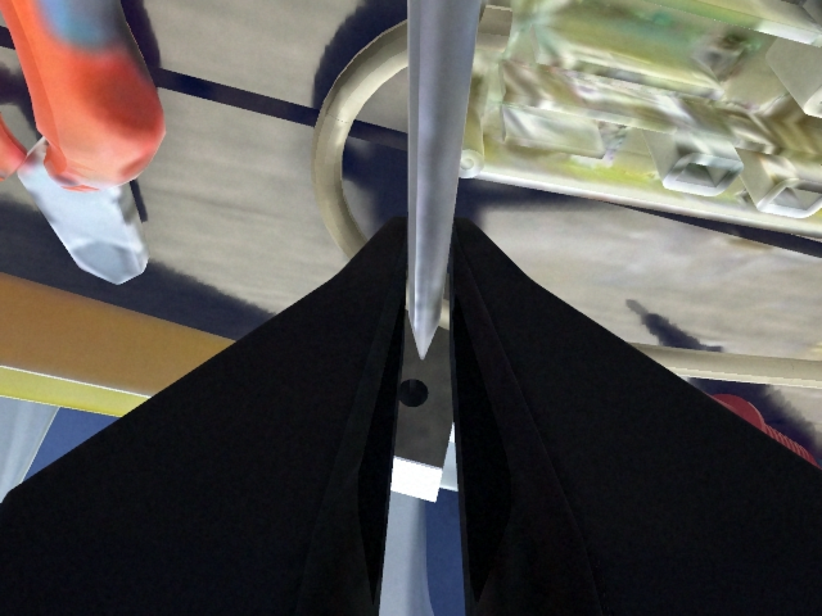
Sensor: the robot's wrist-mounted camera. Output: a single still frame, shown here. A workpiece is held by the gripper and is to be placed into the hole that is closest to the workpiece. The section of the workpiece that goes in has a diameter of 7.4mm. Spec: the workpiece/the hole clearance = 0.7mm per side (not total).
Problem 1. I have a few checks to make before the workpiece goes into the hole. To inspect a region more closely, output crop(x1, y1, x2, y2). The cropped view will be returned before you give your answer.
crop(310, 260, 490, 440)
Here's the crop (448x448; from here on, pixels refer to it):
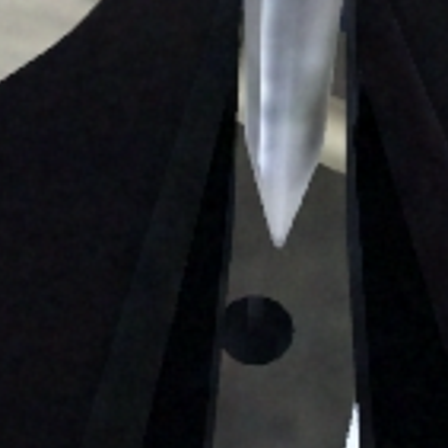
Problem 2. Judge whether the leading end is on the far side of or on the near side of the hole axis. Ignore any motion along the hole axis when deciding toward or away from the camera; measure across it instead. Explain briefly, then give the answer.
Leading end at (278, 243), hole at (255, 329)
Gap along the axis ≈ 14.7 mm
Pushed straight in, it lands at (273, 308)
Its miss has a component of 22.4 px to the far side
Scale that way ≈ 8.03 px/mm
Offset = 22.4 / 8.03 = 2.8 mm
Final answer: Far side
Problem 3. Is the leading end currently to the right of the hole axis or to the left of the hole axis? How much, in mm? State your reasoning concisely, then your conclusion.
Leading end at (278, 243), hole at (255, 329)
Gap along the axis ≈ 14.7 mm
Pushed straight in, it lands at (273, 308)
Its miss has a component of 16.8 px right
Scale that way ≈ 8.81 px/mm
Offset = 16.8 / 8.81 = 1.9 mm
Final answer: 1.9 mm right
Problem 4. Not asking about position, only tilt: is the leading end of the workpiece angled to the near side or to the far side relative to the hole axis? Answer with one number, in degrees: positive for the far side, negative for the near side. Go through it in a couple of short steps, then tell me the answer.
If it were straight, the workpiece would be seen about 30° from end-on
It's seen about 29° from end-on
Its rear end leans 30 - 29 = 1° to the near side, so its leading end points to the far side
Final answer: 1
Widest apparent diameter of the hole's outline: 77 px
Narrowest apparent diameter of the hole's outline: 70 px
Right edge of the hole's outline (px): (294, 332)
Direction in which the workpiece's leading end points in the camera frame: [-0.01, 0.57, 0.82]
